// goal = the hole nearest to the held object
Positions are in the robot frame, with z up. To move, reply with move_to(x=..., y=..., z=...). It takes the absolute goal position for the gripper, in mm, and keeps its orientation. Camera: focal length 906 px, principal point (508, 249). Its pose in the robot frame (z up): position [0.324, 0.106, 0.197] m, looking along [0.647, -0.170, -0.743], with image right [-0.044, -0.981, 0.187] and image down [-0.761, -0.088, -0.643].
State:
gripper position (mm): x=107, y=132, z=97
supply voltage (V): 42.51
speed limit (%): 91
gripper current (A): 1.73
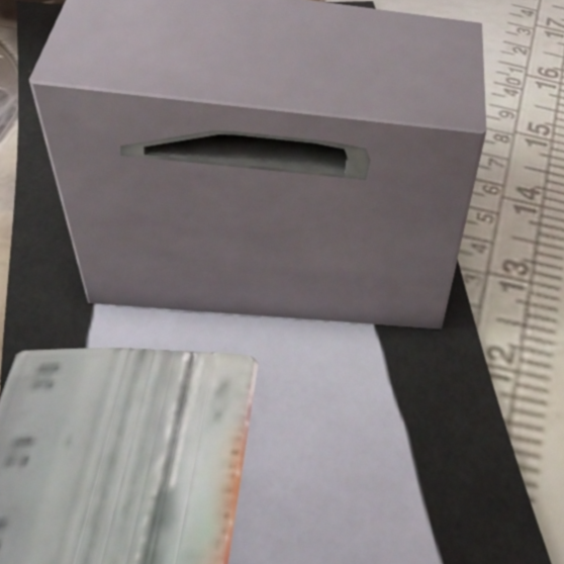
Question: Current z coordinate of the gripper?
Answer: 97

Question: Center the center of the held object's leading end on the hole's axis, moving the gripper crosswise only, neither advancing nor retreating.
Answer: move_to(x=107, y=126, z=87)
